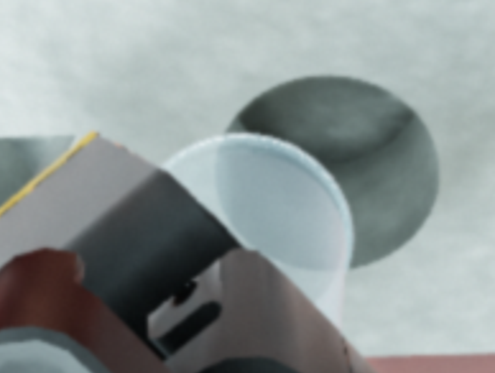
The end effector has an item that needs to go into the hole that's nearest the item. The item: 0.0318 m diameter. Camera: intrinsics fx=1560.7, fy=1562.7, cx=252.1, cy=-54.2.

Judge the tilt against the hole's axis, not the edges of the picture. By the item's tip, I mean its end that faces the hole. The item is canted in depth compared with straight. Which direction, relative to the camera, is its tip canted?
Away from the camera
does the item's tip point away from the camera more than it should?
yes
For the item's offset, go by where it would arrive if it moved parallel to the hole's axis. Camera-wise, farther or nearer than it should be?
Farther
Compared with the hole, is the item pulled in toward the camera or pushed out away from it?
Pushed out
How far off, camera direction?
1.1 mm too far from the camera.
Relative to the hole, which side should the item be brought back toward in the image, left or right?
Right
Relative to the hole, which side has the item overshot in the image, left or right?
Left
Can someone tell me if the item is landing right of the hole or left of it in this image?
It's landing left of it.
